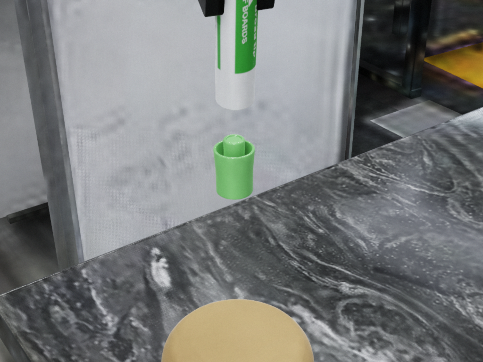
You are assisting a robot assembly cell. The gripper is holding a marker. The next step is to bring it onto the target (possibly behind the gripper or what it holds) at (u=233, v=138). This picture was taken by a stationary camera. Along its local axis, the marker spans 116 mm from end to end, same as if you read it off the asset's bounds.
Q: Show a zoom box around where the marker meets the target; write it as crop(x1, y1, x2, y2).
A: crop(160, 10, 310, 160)
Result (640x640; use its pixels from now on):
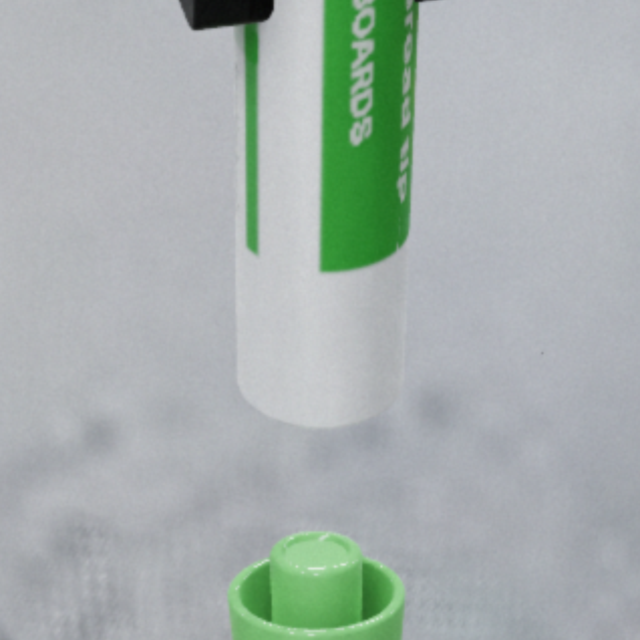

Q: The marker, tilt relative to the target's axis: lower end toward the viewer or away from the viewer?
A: away

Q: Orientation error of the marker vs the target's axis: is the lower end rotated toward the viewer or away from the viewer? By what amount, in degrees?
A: 11° away
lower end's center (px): (320, 383)
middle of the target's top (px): (315, 550)
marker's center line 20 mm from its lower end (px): (322, 215)
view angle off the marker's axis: 55°
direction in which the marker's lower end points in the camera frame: [-0.02, 0.75, 0.67]
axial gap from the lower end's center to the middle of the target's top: 18.0 mm
